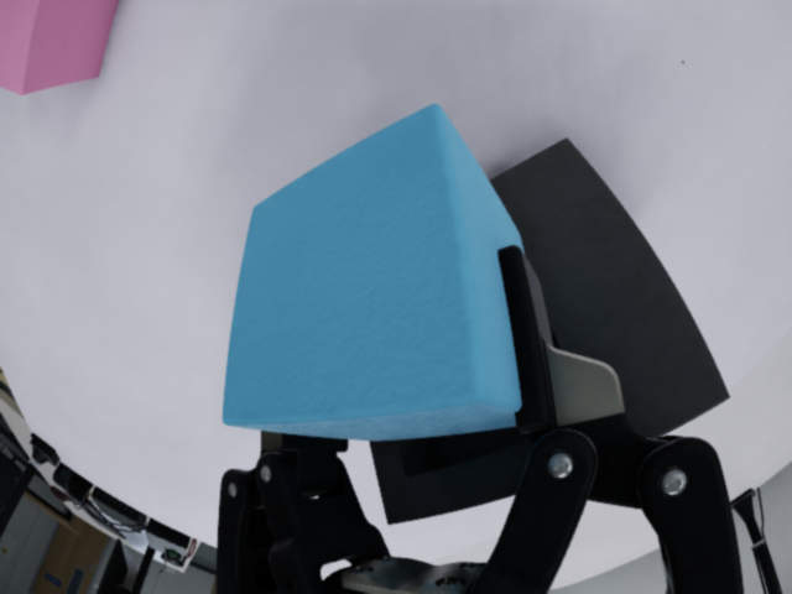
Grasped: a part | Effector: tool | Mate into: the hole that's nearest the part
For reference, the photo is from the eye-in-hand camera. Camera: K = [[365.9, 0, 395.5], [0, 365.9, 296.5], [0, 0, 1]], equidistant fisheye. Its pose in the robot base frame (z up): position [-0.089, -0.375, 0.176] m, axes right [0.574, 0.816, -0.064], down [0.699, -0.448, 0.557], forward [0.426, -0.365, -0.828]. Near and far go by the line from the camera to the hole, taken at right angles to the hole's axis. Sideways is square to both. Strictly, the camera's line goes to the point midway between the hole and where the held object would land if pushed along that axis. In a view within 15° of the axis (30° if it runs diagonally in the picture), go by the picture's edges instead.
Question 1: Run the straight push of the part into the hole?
No. Turn the part 12° counterclockwise, as seen from its tail end. Move the part 4.1 mm down in the image and 3.7 mm toward the camera. Then guide it straight in.
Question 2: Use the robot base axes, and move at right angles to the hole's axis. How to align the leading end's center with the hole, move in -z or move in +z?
+z
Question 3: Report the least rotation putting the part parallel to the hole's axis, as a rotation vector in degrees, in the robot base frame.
[0, 1, 0]
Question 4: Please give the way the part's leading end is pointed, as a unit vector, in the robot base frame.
[0.88, 0.01, -0.48]
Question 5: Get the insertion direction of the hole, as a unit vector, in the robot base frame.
[0.87, 0.00, -0.49]
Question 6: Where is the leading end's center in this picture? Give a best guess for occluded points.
[449, 340]
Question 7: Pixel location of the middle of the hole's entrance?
[461, 361]
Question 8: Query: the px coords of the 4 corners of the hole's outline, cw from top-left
[369, 319], [510, 243], [586, 414], [405, 477]
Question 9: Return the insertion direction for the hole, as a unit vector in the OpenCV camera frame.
[0.53, 0.34, 0.78]
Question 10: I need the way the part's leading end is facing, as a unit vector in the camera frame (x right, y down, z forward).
[0.54, 0.34, 0.77]
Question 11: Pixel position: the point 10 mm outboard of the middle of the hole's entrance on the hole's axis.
[449, 355]
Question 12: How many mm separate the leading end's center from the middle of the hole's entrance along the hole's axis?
8.3 mm
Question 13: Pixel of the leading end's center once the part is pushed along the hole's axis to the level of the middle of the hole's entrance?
[459, 346]
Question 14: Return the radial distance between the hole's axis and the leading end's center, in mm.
5.5 mm
